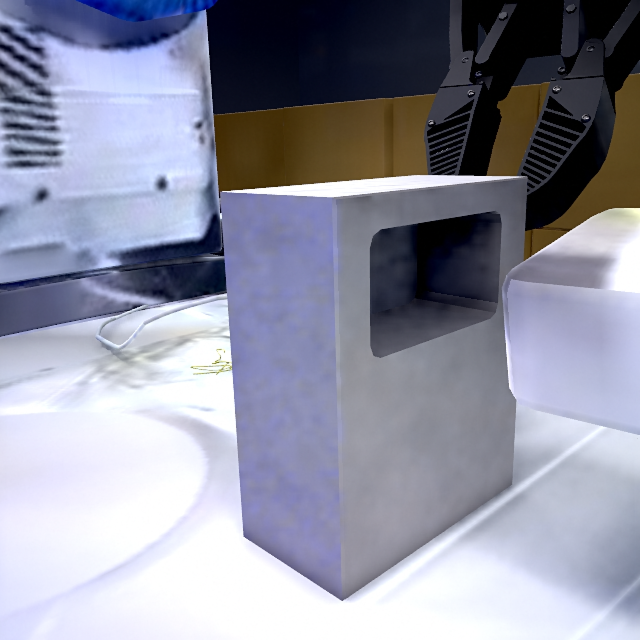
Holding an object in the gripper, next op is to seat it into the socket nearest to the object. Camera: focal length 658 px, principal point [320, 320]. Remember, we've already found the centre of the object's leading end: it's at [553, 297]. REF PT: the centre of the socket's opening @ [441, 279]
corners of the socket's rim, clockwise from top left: [369, 231], [502, 209], [497, 316], [370, 361]
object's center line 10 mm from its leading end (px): [594, 301]
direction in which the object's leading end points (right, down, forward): [-0.71, -0.12, 0.69]
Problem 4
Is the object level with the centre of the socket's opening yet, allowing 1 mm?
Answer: no
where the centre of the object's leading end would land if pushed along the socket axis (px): [441, 280]
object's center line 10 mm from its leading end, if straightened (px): [593, 303]
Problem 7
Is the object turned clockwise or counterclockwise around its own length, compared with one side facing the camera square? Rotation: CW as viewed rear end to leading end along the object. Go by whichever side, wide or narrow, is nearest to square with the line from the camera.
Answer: counterclockwise
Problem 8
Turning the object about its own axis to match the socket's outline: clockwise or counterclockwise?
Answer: clockwise
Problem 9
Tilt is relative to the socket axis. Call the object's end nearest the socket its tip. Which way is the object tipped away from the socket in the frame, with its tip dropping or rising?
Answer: dropping
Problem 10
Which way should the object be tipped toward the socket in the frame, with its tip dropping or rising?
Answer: rising
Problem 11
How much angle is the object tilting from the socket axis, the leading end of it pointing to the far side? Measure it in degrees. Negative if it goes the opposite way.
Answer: -1.5
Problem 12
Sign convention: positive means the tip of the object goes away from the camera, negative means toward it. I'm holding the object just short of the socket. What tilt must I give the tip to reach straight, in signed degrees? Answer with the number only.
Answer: 1.5
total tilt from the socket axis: 2.9 degrees
